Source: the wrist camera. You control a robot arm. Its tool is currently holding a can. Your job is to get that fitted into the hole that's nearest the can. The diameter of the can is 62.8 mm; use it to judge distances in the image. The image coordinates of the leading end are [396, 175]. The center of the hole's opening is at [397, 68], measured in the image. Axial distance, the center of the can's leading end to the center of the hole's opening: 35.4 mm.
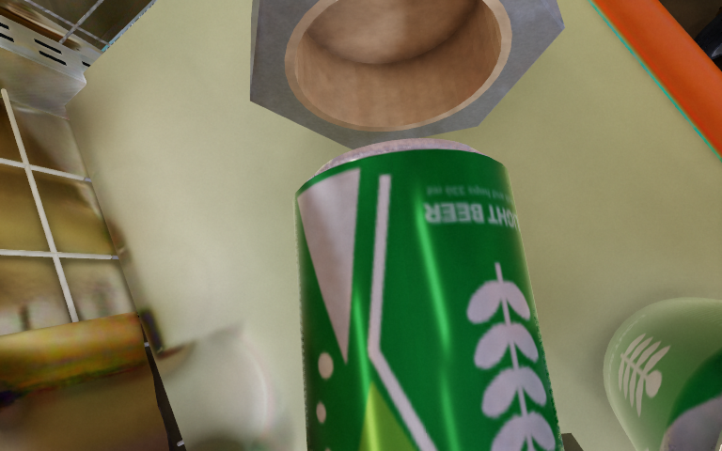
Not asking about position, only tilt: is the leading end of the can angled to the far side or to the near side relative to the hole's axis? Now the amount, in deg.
6° to the near side
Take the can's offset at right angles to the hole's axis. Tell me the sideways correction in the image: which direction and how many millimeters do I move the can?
Right, 4.4 mm
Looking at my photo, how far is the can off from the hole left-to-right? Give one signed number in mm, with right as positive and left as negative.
-4.4 mm
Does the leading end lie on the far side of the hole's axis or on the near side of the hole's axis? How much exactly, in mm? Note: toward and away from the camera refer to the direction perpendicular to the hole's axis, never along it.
5.1 mm to the far side
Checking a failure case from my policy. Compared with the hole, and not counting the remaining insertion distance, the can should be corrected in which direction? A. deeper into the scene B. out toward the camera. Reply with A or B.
B
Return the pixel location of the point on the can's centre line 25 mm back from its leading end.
[407, 256]
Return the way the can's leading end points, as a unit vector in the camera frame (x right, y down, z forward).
[-0.10, -0.96, 0.27]
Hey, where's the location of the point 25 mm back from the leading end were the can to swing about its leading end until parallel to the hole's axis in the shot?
[406, 254]
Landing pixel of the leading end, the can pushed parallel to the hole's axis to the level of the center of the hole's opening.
[385, 80]
